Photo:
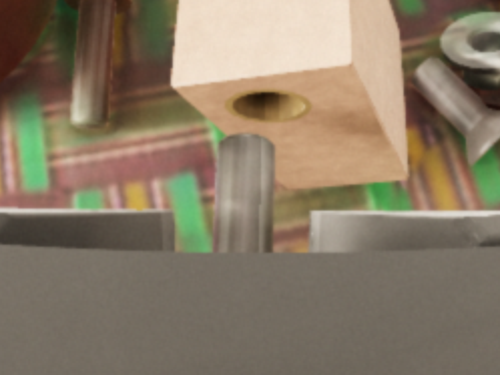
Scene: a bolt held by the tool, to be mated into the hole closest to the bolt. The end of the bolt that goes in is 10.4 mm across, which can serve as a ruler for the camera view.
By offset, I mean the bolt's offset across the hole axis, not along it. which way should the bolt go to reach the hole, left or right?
right

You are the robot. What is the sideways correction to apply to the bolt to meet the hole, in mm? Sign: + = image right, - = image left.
+3.7 mm

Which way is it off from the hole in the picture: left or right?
Left
